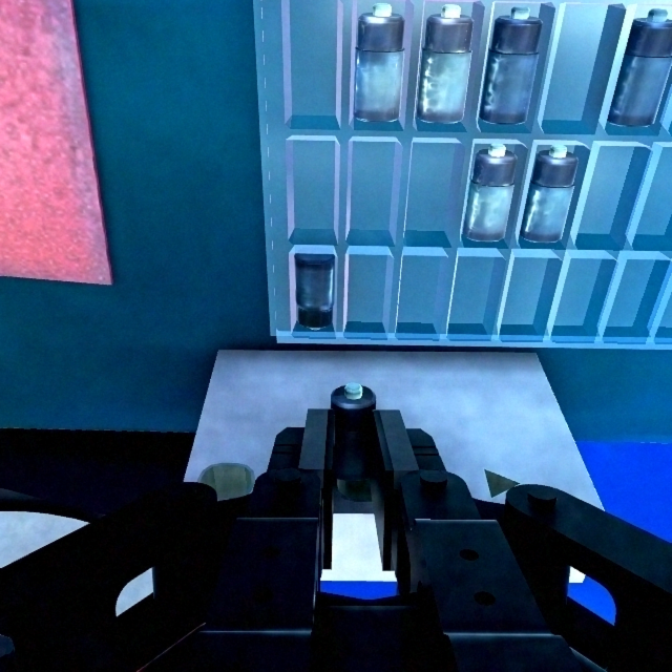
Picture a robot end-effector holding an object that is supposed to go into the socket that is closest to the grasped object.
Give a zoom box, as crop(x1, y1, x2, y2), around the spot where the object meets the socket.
crop(270, 330, 440, 500)
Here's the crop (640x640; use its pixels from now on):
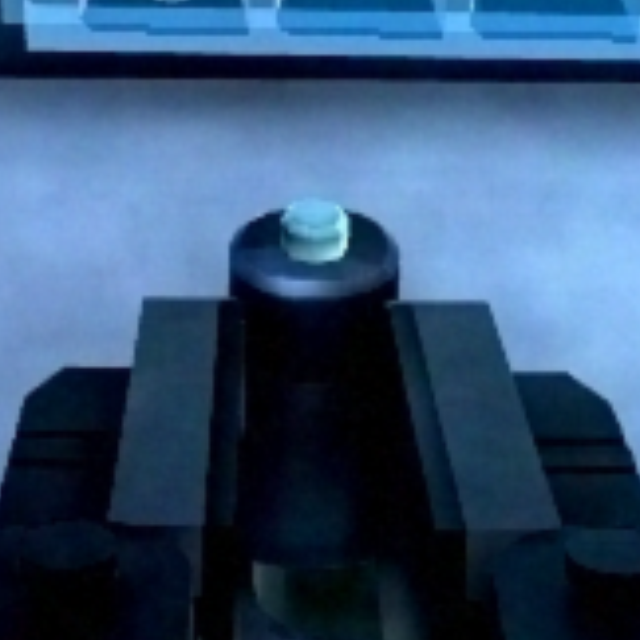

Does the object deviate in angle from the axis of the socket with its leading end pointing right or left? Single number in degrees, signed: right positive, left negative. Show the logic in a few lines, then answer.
Leading end at (307, 524)
20 mm back along its center line: (313, 293)
If it were straight, that would be at (314, 313)
The difference has a component of 2.1 px left
At about 15.06 px/mm, that's 2.1 / 15.06 = 0.1 mm
Its rear end leans asin(0.1 / 20) = 0° that way
Final answer: 0

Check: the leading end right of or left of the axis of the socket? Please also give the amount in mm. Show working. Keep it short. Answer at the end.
Leading end at (307, 524), socket at (348, 573)
Gap along the axis ≈ 3.1 mm
Pushed straight in, it lands at (306, 554)
Its miss has a component of 42.1 px left
Scale that way ≈ 14.03 px/mm
Offset = 42.1 / 14.03 = 3.0 mm
Final answer: left, 3.0 mm

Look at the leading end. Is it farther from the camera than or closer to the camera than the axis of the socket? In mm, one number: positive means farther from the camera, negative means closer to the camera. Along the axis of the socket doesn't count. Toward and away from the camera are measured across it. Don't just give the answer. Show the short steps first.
Leading end at (307, 524), socket at (348, 573)
Gap along the axis ≈ 3.1 mm
Pushed straight in, it lands at (306, 554)
Its miss has a component of 17.0 px farther from the camera
Scale that way ≈ 10.64 px/mm
Offset = 17.0 / 10.64 = 1.6 mm
Final answer: +1.6

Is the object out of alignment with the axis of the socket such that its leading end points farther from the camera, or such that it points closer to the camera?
closer

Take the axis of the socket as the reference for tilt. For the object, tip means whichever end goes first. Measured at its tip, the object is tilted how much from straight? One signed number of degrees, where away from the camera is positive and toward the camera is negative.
-6°
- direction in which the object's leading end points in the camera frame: [-0.01, 0.87, 0.49]
